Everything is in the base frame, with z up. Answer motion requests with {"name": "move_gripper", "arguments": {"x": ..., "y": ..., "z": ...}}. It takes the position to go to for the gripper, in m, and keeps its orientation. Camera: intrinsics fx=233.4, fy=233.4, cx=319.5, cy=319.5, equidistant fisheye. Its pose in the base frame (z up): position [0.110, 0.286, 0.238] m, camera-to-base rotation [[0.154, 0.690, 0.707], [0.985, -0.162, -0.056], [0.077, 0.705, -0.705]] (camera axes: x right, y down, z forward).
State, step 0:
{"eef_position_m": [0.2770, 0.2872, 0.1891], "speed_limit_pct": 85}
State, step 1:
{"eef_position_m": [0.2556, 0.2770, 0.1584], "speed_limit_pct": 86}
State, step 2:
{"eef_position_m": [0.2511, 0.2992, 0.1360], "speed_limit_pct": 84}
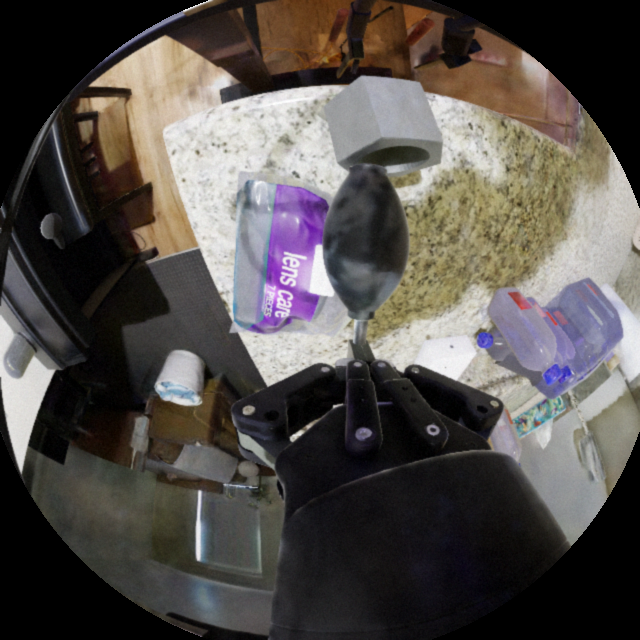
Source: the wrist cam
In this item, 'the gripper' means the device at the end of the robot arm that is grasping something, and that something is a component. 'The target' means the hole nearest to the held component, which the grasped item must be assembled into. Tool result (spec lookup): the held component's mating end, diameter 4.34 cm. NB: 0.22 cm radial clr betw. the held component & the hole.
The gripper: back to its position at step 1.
{"name": "move_gripper", "arguments": {"x": 0.2556, "y": 0.2770, "z": 0.1584}}
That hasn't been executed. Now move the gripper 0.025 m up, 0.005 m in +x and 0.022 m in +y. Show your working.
Now at [0.2511, 0.2992, 0.1360]
Move by [0.0050, 0.0220, 0.0250]
x: 0.2511 + 0.0050 = 0.2561
y: 0.2992 + 0.0220 = 0.3212
z: 0.1360 + 0.0250 = 0.1610
So: {"name": "move_gripper", "arguments": {"x": 0.2561, "y": 0.3212, "z": 0.1610}}
